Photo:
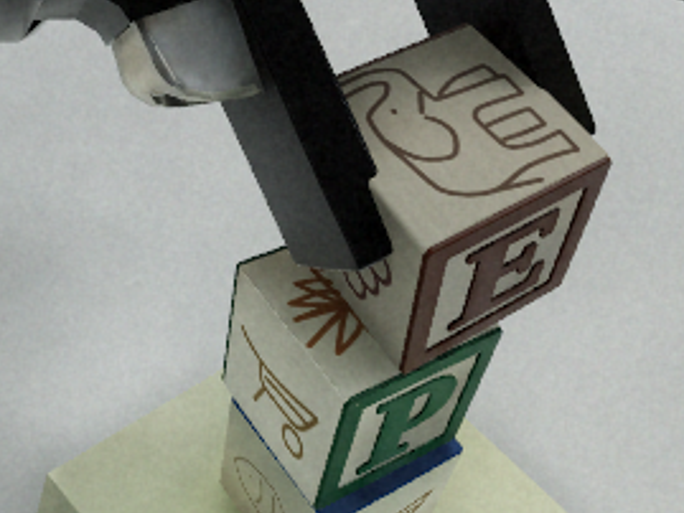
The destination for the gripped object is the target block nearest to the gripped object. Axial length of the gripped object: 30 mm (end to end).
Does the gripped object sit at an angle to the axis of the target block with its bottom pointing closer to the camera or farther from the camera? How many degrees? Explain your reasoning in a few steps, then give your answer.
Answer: If it were straight, the gripped object would be seen about 48° from end-on
It's seen about 36° from end-on
Its rear end leans 48 - 36 = 12° closer to the camera, so its bottom points farther from the camera
Answer: 12° farther
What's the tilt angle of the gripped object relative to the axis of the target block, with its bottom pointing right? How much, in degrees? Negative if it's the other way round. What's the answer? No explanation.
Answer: +4
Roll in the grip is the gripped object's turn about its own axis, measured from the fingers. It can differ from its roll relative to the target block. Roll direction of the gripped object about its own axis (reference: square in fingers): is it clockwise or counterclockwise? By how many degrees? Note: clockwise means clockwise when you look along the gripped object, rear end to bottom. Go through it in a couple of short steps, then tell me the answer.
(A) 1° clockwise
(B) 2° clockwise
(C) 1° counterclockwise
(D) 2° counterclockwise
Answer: Across its bottom, its midline runs from [372, 190] to [485, 330]
Square in the fingers, that would run from [369, 192] to [488, 328]
So it's rolled about 2° clockwise
Answer: B
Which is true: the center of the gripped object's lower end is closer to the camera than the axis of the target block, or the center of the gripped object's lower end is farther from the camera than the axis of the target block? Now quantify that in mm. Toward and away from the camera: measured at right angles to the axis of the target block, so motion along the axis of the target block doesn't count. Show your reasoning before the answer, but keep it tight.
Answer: Bottom at [426, 257], target block at [371, 295]
Gap along the axis ≈ 4.8 mm
Pushed straight on, it lands at [419, 279]
Its miss has a component of 29.5 px farther from the camera
Scale that way ≈ 4.65 px/mm
Offset = 29.5 / 4.65 = 6.3 mm
Answer: 6.3 mm farther
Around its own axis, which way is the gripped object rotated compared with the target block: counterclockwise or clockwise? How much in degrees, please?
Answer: 2° clockwise
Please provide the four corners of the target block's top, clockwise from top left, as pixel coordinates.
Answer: [234, 261], [389, 205], [506, 328], [347, 405]
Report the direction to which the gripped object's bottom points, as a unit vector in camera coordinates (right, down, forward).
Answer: [0.01, 0.54, 0.84]
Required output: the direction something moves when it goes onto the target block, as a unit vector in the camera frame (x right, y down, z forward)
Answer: [-0.12, 0.68, 0.72]
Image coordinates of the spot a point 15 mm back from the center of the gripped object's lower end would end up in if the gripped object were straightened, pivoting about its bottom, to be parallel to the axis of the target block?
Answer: [450, 181]
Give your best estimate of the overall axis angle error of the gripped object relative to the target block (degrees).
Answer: 13
